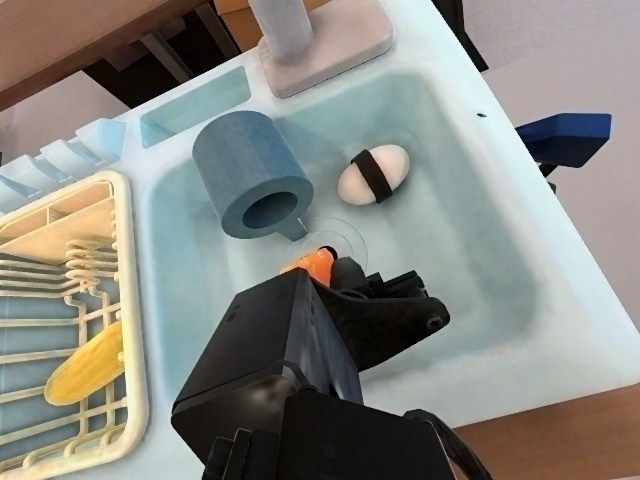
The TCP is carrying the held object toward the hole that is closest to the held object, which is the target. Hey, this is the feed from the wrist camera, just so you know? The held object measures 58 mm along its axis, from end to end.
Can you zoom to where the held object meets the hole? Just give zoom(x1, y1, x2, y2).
zoom(210, 170, 330, 290)
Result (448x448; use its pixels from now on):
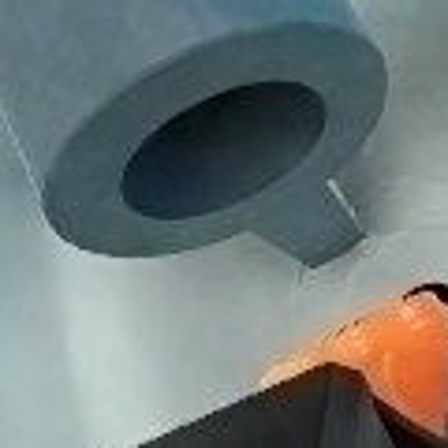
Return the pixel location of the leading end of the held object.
(343, 330)
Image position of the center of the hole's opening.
(227, 154)
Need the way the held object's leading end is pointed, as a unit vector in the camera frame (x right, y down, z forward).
[-0.47, -0.88, 0.07]
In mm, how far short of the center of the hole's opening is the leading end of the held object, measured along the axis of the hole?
33 mm
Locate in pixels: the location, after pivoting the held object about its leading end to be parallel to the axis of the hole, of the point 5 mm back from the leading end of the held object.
(357, 358)
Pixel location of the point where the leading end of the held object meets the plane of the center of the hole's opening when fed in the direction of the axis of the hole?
(254, 161)
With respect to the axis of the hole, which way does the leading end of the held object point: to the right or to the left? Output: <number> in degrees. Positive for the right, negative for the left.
0
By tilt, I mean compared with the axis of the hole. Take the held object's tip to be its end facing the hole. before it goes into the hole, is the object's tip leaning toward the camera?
yes
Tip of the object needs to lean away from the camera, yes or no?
Yes
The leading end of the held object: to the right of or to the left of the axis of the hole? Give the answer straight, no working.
Right
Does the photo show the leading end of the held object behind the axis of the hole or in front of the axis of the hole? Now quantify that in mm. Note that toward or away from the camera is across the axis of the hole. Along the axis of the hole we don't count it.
6 mm behind
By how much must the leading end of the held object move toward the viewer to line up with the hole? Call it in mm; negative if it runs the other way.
6
